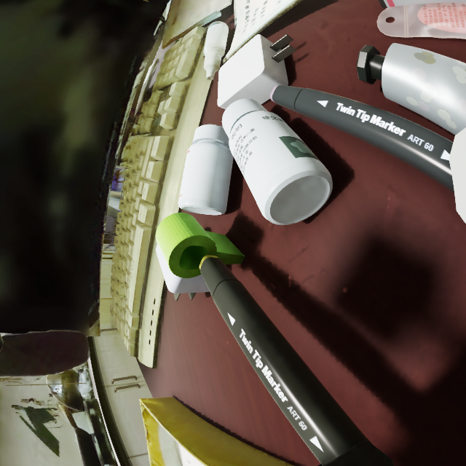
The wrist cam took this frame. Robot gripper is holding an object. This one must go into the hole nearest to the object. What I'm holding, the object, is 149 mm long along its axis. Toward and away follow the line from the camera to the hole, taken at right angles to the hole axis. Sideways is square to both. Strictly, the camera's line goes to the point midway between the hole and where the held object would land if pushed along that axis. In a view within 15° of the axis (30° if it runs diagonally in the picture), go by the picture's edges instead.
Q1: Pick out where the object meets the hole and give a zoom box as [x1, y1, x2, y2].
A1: [170, 210, 270, 310]
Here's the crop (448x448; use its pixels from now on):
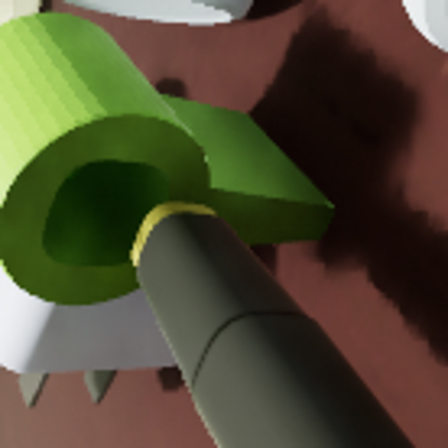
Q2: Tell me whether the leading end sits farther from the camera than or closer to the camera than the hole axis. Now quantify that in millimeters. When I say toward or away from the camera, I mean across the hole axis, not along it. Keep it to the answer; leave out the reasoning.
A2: 9 mm farther
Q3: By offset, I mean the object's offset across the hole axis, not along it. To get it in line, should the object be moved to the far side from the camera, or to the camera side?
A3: To the camera side, 9 mm.
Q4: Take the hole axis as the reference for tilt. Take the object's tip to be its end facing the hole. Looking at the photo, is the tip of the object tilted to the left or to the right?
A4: To the right.
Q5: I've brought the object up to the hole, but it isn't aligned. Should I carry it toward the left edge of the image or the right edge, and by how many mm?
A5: The left edge, 5 mm
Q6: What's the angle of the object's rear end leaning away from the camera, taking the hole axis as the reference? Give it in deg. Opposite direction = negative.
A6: -4.1
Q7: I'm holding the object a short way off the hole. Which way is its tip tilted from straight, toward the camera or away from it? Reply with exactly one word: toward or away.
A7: away
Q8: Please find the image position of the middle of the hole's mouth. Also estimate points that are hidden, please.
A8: [106, 215]
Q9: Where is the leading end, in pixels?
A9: [173, 236]
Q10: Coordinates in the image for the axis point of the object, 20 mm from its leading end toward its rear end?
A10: [236, 333]
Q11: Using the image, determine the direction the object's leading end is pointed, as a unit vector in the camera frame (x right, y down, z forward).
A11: [-0.43, -0.46, 0.77]
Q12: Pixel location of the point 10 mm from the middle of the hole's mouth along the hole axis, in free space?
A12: [138, 263]
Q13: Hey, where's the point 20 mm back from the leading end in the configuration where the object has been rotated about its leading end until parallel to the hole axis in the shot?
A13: [246, 336]
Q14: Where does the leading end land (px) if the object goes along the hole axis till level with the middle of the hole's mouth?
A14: [169, 231]
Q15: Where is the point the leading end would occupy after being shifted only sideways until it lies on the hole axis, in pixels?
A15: [110, 220]
